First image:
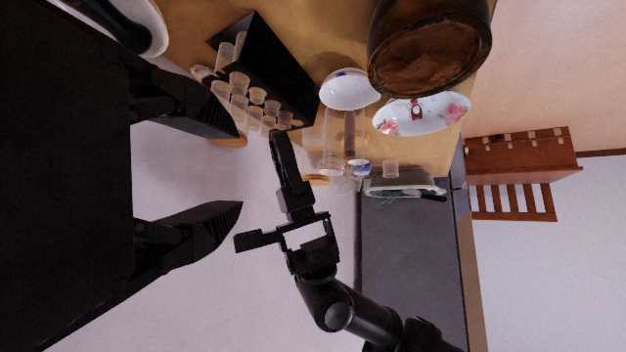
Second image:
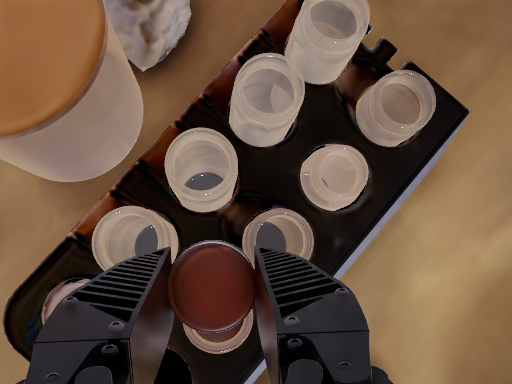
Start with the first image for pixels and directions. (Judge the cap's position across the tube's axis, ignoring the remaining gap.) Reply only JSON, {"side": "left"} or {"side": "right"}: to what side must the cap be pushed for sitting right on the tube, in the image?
{"side": "right"}
